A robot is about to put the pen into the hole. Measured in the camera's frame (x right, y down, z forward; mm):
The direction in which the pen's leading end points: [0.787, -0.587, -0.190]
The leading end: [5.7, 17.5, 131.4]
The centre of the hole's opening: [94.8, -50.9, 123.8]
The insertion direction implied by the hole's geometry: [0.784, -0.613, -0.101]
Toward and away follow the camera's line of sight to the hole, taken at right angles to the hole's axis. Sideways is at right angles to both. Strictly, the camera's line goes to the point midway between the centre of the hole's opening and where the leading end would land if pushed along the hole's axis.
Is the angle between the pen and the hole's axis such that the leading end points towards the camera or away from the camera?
Towards

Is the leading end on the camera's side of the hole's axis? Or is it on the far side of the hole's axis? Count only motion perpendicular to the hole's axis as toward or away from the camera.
Camera's side

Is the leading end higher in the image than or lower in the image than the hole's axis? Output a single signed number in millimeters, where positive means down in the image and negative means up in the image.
-0.5
